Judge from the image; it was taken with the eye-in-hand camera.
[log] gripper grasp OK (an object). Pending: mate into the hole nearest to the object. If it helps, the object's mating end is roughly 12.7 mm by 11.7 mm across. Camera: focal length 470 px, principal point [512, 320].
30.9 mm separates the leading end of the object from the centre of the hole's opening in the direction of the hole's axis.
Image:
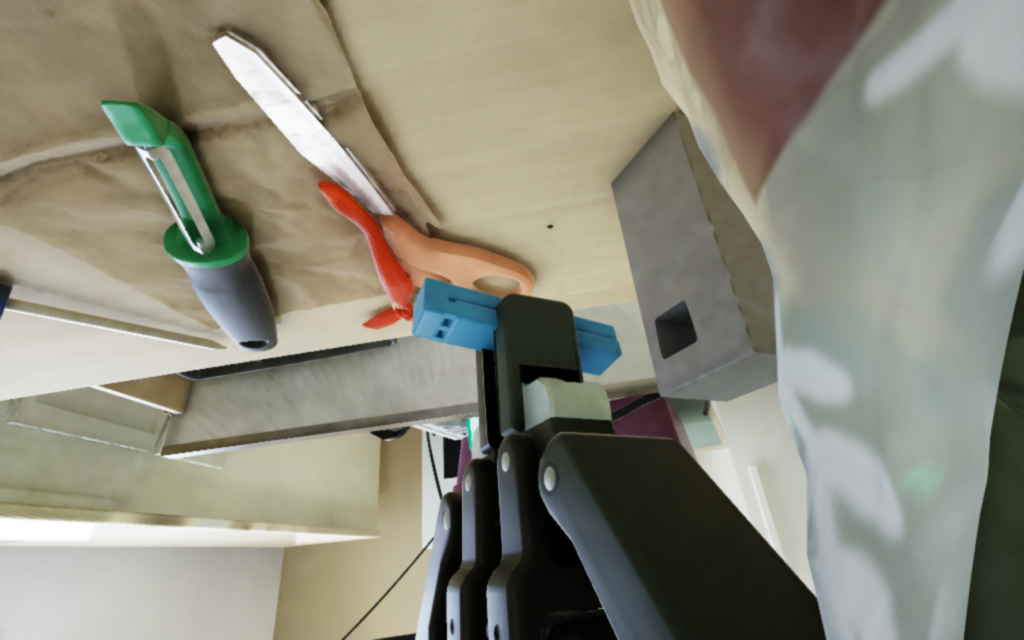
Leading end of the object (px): [609, 351]
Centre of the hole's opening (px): [674, 330]
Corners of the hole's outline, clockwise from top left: [653, 320], [685, 298], [698, 341], [662, 360]
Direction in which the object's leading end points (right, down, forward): [0.91, 0.21, 0.37]
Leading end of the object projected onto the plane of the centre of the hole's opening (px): [685, 360]
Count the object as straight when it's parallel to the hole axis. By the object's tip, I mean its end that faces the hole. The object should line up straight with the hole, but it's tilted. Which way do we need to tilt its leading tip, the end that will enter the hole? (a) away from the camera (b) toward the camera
a
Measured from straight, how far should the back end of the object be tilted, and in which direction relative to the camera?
2°, toward the camera
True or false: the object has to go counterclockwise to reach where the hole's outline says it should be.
False.
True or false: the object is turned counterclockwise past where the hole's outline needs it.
True
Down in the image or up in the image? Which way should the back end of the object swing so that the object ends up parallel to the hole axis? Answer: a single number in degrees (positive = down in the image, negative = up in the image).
5
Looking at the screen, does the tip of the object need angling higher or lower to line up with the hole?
Higher
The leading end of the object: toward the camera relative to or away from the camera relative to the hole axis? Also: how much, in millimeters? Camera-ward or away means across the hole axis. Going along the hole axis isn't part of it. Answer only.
Toward, 7 mm
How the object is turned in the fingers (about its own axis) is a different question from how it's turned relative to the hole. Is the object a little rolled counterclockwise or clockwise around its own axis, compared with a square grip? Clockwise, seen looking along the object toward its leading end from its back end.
Counterclockwise
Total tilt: 5 degrees
